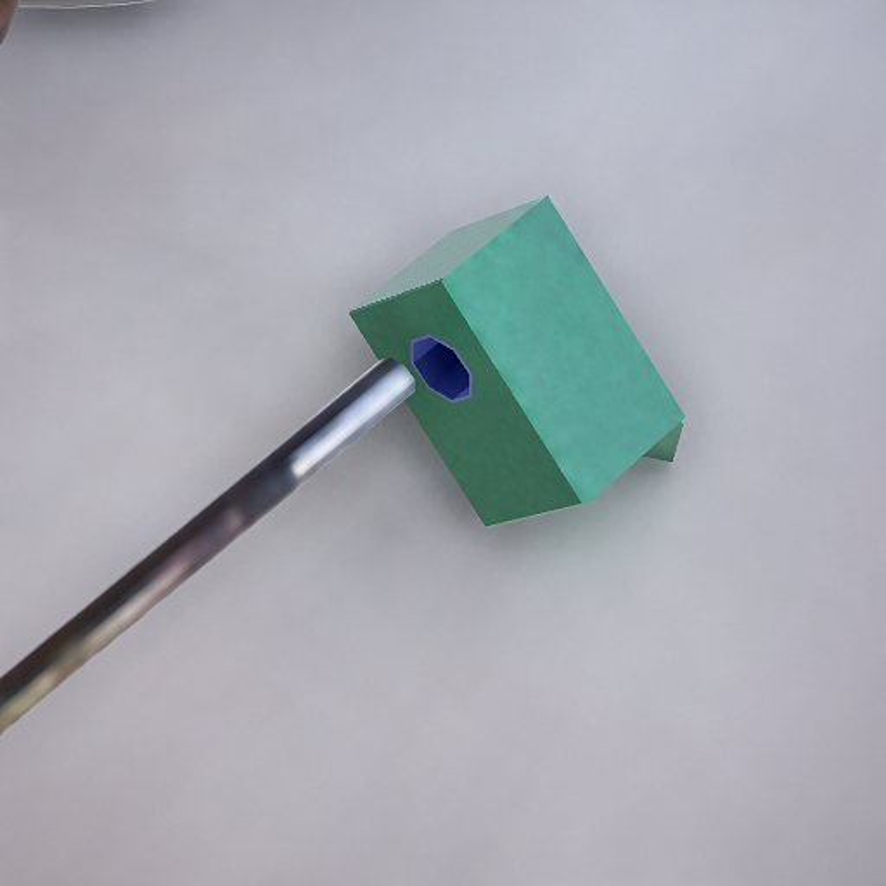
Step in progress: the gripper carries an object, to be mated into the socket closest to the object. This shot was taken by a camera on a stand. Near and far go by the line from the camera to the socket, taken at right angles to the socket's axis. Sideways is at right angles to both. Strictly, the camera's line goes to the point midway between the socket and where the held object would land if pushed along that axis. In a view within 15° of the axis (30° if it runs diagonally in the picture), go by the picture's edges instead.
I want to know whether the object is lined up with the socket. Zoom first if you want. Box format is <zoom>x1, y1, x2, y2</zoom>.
<zoom>270, 260, 500, 490</zoom>
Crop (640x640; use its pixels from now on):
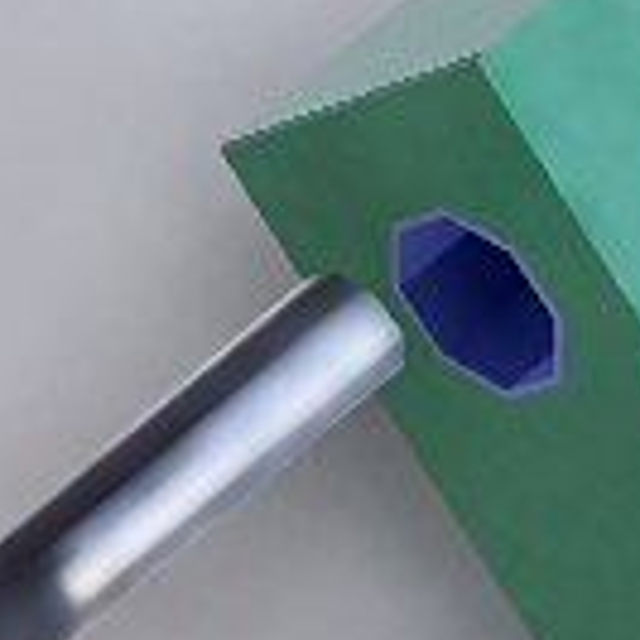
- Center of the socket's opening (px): (476, 303)
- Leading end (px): (360, 318)
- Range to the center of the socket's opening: 59.9 cm
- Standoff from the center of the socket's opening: 6.6 mm
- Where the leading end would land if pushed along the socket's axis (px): (431, 260)
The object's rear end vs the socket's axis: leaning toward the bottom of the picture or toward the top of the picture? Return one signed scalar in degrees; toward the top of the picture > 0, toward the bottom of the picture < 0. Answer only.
0
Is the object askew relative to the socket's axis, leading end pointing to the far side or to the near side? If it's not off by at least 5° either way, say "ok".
ok
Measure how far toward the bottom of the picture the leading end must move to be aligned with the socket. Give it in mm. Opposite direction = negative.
3.8
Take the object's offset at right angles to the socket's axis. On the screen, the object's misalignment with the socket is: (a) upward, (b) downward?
(a) upward
